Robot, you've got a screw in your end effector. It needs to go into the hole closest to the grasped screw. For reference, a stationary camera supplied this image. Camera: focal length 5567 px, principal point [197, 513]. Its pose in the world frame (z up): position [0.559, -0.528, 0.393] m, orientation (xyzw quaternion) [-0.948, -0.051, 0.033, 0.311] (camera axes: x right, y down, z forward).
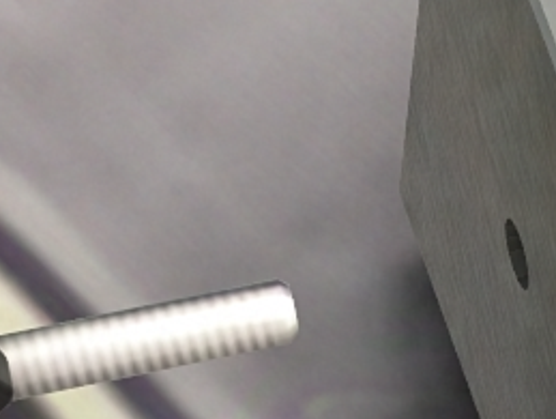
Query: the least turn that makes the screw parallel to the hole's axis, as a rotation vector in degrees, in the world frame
[-2, 4, 6]
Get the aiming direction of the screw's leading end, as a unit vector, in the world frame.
[0.95, 0.29, 0.08]
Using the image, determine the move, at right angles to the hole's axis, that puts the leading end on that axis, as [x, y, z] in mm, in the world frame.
[0.9, -2.1, 2.8]
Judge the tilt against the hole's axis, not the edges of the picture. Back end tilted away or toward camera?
away
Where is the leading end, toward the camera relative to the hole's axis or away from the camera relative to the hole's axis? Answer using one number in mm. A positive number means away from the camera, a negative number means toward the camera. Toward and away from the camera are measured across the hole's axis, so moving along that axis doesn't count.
4
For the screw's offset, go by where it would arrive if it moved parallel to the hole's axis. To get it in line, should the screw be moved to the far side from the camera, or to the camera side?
To the camera side, 4 mm.
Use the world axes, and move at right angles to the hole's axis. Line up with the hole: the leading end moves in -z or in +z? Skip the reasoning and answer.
+z
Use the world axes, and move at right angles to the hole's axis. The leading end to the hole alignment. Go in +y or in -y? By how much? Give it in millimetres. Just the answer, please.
2 mm -y
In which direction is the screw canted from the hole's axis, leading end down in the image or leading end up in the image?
down
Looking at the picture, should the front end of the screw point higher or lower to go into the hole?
higher
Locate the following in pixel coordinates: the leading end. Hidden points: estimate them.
[293, 309]
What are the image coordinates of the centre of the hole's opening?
[516, 254]
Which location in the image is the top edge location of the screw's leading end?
[286, 276]
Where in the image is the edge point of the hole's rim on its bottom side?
[525, 290]
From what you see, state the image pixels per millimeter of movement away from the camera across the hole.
2.6
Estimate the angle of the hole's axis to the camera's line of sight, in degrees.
78
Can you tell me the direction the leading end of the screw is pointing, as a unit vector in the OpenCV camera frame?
[0.98, -0.20, 0.02]
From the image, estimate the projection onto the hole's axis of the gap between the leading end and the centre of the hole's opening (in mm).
19
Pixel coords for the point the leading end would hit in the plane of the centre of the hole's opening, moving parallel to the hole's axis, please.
[507, 255]
